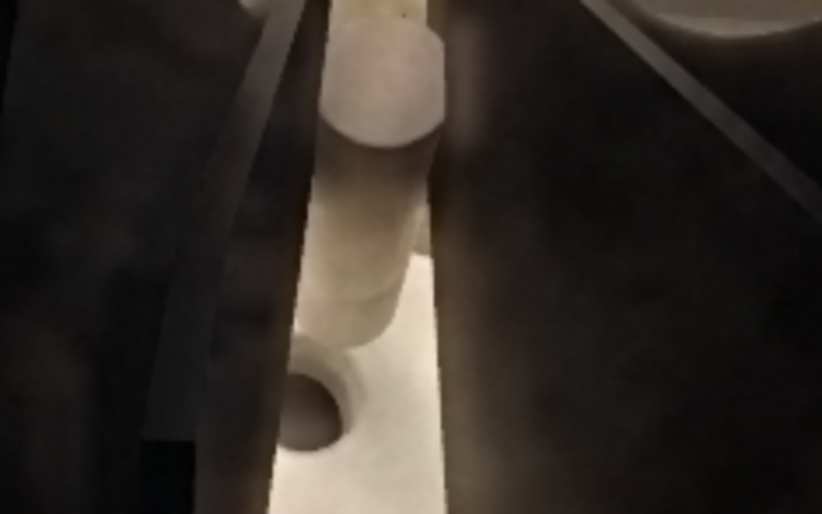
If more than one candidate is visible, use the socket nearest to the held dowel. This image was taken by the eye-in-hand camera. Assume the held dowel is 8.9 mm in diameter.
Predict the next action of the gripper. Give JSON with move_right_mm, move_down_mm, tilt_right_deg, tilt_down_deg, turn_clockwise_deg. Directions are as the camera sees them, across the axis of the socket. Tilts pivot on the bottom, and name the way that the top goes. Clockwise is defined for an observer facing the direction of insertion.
{"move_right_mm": -1.8, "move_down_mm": 5.4, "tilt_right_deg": 4, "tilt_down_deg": 0, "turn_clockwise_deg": 0}

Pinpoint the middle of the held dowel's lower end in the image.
(343, 296)

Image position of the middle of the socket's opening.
(305, 391)

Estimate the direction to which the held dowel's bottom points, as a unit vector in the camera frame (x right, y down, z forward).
[-0.09, 0.45, 0.89]

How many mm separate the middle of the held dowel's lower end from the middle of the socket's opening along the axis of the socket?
Unclear when looking along the axis: roughly 0 to 17 mm. A side view would help.

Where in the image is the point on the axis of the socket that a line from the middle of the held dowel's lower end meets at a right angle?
(320, 361)

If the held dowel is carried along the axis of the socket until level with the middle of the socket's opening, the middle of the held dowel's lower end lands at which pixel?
(328, 329)

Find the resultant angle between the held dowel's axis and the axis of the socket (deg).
4°
